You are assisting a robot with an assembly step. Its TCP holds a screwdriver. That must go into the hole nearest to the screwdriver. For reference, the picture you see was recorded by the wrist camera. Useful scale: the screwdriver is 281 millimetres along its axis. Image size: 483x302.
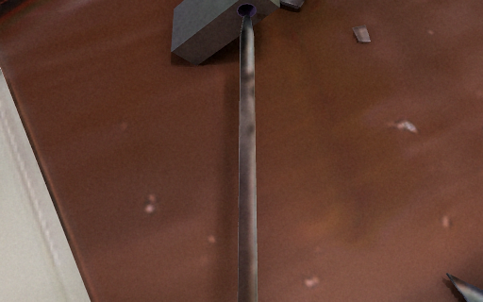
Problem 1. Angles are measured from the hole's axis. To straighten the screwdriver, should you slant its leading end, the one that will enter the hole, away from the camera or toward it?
toward

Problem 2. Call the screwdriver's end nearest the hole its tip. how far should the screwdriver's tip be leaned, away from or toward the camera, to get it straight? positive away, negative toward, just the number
-5.0°

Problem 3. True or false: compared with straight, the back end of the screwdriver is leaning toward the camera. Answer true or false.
true
